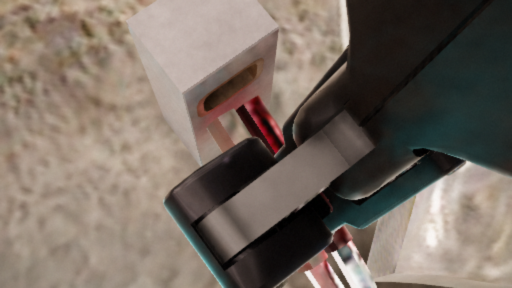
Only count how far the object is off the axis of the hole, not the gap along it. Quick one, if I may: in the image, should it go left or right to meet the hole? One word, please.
right

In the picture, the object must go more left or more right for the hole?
More right

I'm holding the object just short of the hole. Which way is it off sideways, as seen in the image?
Left.

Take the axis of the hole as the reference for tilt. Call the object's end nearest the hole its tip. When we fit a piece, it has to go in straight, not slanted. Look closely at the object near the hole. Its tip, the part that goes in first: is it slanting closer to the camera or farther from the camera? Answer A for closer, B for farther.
A

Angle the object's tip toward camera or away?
away

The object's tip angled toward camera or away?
toward

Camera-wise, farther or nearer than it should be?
Farther

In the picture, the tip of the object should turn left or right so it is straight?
left

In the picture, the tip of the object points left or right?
right

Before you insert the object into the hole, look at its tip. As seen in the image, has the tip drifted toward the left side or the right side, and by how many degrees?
The right side, 6 degrees
